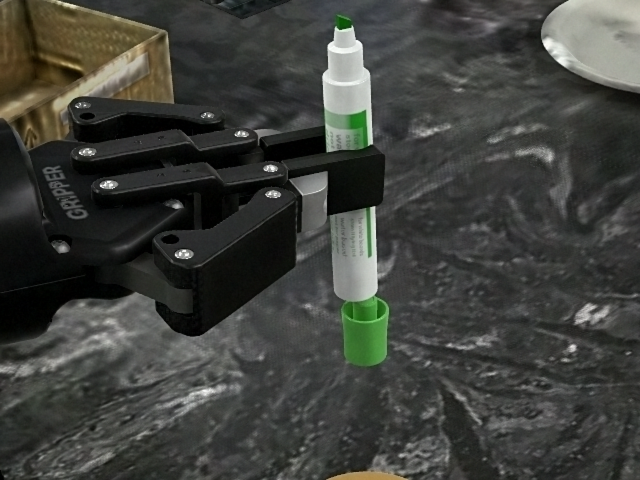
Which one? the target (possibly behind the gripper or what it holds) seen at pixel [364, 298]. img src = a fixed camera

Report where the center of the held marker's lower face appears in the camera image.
(355, 290)
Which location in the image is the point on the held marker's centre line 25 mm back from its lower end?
(353, 235)
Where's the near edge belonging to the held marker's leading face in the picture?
(356, 302)
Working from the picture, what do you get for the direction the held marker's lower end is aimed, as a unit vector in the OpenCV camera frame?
[0.05, 0.84, 0.54]
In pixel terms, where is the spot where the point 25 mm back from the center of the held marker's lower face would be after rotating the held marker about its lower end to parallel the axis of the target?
(354, 235)
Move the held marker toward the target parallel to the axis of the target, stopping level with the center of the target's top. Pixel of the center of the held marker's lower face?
(356, 303)
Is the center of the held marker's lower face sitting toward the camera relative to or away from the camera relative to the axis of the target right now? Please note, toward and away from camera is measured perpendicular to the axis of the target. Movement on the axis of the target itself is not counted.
toward
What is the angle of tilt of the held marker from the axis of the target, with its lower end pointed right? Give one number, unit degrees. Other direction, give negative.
+1
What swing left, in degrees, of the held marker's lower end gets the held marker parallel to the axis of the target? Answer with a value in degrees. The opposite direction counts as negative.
+1
